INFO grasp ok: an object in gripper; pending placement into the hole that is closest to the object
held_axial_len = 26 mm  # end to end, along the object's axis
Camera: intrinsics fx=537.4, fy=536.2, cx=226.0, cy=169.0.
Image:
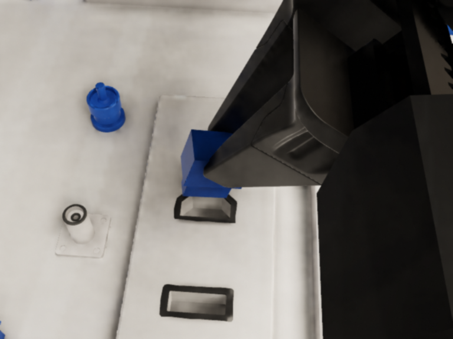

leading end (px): (203, 187)
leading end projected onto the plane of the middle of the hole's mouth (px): (203, 196)
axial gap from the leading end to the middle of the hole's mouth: 6.1 mm
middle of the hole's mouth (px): (205, 205)
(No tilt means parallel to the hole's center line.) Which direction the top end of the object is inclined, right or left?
It is inclined to the right.
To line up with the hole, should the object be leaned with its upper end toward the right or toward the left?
Its upper end should be leaned toward the left.
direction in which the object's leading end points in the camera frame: [-0.29, 0.55, 0.79]
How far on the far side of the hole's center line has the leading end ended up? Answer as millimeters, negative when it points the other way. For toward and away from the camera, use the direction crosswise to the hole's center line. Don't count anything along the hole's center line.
4.1
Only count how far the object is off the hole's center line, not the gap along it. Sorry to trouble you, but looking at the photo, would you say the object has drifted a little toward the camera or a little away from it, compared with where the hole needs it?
away
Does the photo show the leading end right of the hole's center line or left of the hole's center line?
left
